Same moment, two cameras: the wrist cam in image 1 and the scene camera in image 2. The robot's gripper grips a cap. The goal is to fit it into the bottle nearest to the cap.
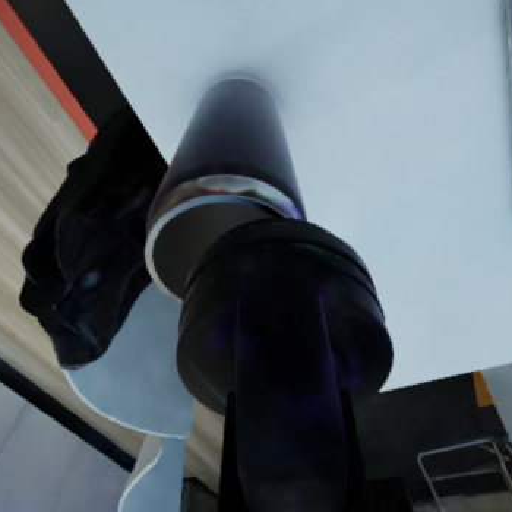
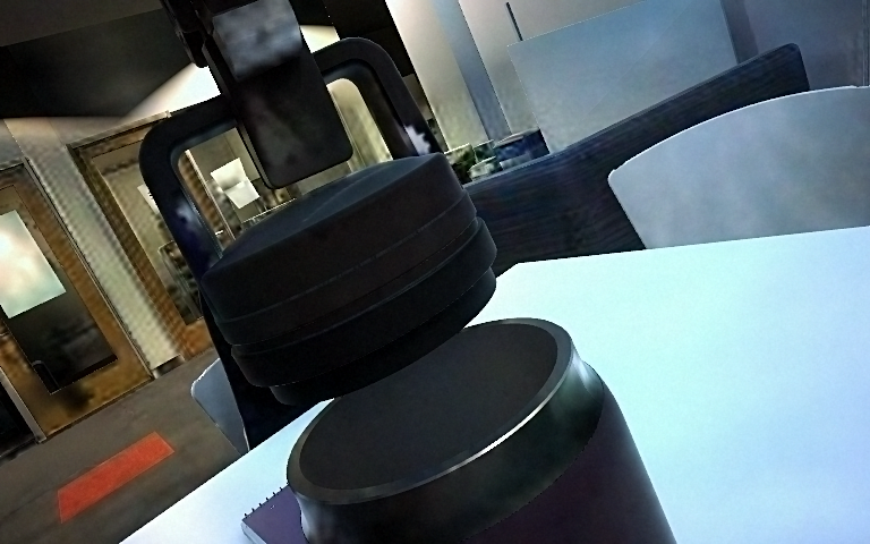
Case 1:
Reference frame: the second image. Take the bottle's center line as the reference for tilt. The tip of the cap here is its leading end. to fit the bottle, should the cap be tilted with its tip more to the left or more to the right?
left

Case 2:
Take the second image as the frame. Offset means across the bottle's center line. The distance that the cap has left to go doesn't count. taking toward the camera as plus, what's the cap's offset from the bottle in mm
-23 mm

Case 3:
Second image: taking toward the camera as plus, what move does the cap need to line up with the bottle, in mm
+23 mm

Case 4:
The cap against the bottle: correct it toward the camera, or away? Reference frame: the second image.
toward the camera

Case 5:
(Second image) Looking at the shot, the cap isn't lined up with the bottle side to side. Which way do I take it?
Right
